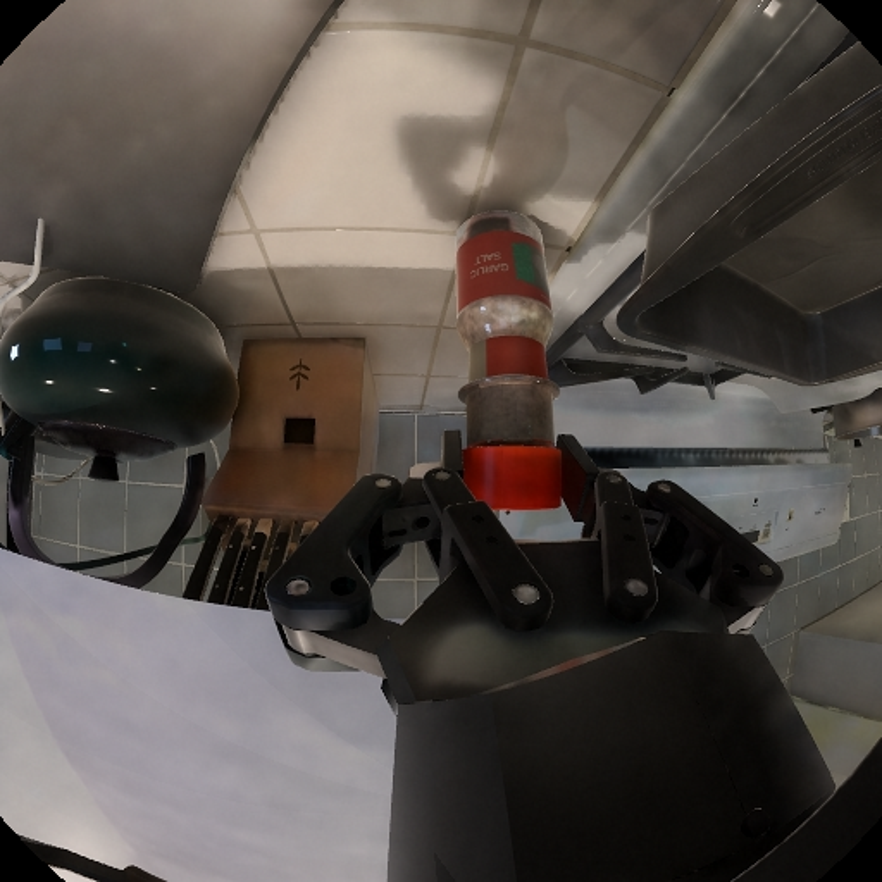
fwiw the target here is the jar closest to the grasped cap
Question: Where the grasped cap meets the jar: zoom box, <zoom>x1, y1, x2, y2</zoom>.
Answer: <zoom>430, 390, 610, 570</zoom>
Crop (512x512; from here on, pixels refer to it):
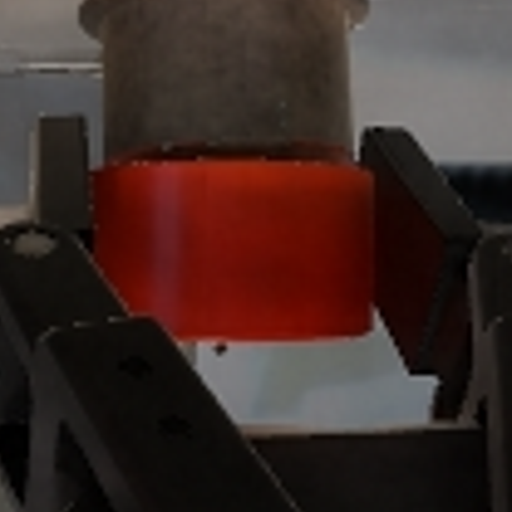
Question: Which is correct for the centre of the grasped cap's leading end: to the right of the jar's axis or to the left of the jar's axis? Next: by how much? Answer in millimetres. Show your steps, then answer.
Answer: Leading end at x=227, y=174, jar at x=229, y=164
Gap along the axis ≈ 1.9 mm
Pushed straight on, it lands at x=227, y=161
Its miss has a component of 2.6 px to the left
Scale that way ≈ 6.77 px/mm
Offset = 2.6 / 6.77 = 0.4 mm
Final answer: Left, 0.4 mm
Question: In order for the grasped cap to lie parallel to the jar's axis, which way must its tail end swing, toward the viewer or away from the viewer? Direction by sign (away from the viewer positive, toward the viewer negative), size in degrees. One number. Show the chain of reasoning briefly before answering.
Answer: If it were straight, the grasped cap would be seen about 81° from end-on
It's seen about 85° from end-on
Its tail end leans 85 - 81 = 4° away from the viewer, so its leading end points toward the viewer
Final answer: -4
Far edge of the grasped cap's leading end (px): x=228, y=186
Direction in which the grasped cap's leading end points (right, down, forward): [0.02, -0.99, 0.12]
